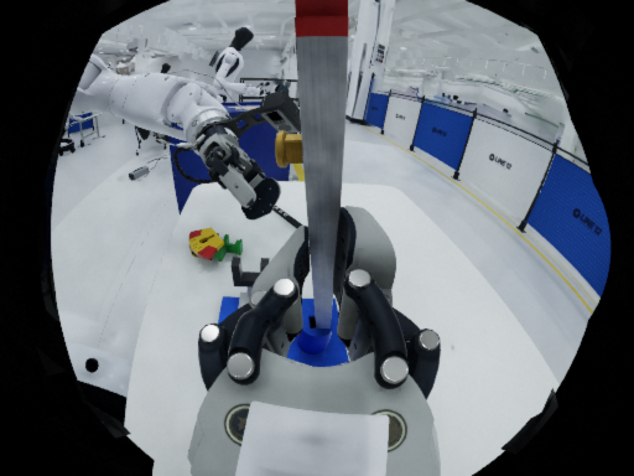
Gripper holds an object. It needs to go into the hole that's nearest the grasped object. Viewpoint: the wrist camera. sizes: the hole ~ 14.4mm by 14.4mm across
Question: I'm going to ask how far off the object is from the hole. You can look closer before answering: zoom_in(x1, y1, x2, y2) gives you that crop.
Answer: zoom_in(260, 240, 390, 370)
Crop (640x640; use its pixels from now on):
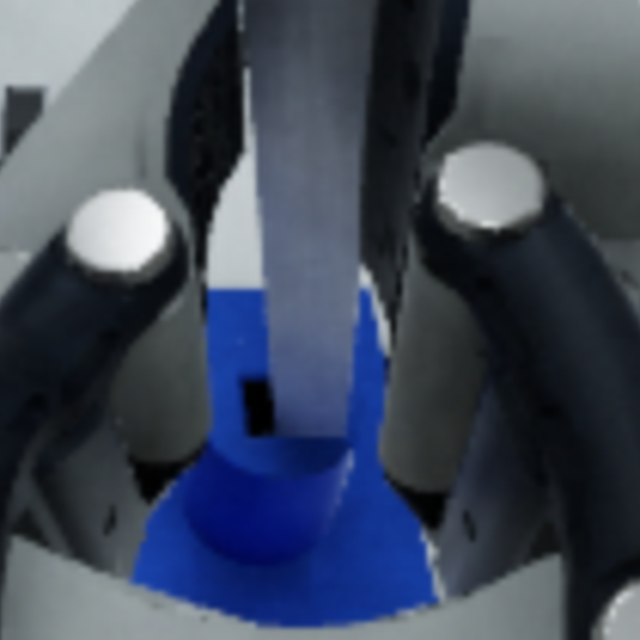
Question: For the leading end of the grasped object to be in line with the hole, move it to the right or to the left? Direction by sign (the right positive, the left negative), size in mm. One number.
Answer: -6.5
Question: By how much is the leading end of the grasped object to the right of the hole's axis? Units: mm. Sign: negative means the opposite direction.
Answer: 6.5
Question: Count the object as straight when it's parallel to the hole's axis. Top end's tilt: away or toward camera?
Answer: toward
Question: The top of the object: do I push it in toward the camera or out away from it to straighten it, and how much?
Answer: Out away from the camera, 17 degrees
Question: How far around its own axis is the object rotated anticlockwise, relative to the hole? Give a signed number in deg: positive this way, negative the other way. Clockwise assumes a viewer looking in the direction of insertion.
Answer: -8
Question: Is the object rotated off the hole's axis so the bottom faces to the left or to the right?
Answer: right
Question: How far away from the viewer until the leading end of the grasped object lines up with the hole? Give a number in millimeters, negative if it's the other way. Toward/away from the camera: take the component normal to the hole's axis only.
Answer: 1.3
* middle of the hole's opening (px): (279, 404)
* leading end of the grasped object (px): (311, 404)
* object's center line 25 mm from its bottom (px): (312, 362)
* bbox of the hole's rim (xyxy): [239, 373, 320, 435]
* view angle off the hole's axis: 35°
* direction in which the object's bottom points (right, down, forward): [0.02, 0.62, 0.78]
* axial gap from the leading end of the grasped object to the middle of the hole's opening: 4.4 mm
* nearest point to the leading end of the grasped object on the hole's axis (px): (282, 392)
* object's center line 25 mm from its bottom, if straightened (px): (331, 331)
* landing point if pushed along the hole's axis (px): (308, 416)
